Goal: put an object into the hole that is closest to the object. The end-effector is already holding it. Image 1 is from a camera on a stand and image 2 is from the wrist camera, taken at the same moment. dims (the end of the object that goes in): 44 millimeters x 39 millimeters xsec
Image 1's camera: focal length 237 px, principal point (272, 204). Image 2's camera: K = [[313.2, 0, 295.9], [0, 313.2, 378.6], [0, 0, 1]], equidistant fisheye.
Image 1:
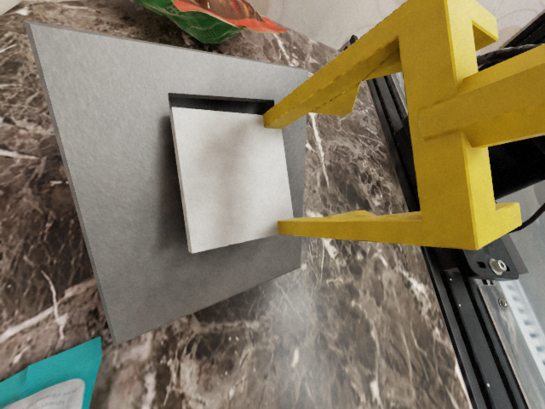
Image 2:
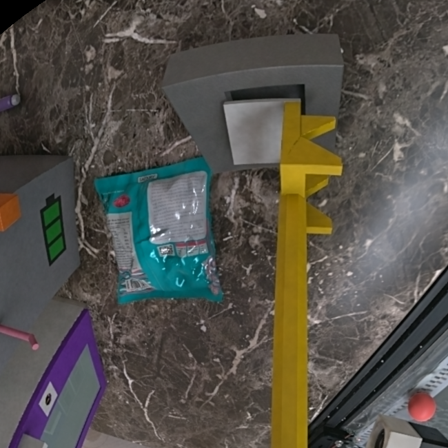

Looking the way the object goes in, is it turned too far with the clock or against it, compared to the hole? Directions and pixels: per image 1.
With it
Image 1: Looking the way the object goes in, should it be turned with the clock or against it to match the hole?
Against it
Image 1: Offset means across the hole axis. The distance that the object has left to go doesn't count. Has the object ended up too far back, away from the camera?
No
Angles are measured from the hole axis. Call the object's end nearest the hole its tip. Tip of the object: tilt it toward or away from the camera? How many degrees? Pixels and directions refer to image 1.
Toward, 8°
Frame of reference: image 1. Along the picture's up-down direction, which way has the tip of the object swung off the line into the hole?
Downward
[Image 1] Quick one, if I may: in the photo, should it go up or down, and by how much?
Up, 5.5 mm
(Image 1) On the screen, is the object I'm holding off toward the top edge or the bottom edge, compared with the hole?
bottom
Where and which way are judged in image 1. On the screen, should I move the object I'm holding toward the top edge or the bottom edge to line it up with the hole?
top
